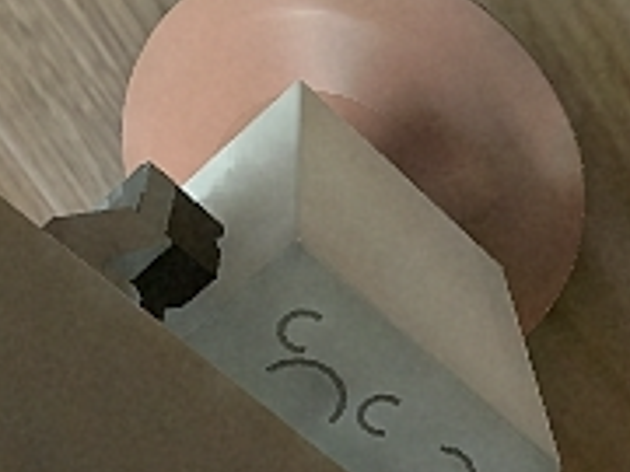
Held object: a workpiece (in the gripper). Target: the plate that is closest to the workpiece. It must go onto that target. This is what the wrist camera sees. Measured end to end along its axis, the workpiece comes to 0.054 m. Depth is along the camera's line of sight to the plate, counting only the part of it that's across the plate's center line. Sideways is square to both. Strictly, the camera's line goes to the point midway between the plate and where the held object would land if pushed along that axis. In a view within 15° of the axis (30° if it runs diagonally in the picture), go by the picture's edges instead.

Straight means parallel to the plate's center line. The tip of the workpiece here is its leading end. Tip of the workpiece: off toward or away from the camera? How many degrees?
Away, 10°

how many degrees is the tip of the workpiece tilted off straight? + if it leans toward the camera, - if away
-10°

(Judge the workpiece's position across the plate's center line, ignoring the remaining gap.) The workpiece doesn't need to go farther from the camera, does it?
Yes, it does.

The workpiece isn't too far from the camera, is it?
No, it isn't.

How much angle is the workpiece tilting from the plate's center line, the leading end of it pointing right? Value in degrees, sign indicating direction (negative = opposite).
-17

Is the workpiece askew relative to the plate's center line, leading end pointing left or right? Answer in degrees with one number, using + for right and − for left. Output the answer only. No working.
-17

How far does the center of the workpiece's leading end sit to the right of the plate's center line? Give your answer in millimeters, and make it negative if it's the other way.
2.3

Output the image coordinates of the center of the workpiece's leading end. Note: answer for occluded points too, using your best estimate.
(299, 266)

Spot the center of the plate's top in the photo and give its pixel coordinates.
(324, 207)

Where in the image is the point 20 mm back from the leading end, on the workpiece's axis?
(298, 330)

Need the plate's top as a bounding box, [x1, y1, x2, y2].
[194, 75, 463, 327]

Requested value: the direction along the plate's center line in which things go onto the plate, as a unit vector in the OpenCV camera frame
[0.31, -0.41, 0.86]

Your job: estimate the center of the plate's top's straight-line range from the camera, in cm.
22.3 cm

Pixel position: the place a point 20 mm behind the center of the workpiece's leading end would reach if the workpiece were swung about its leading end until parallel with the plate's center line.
(258, 327)

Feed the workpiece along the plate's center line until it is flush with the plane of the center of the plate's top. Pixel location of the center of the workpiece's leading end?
(337, 207)
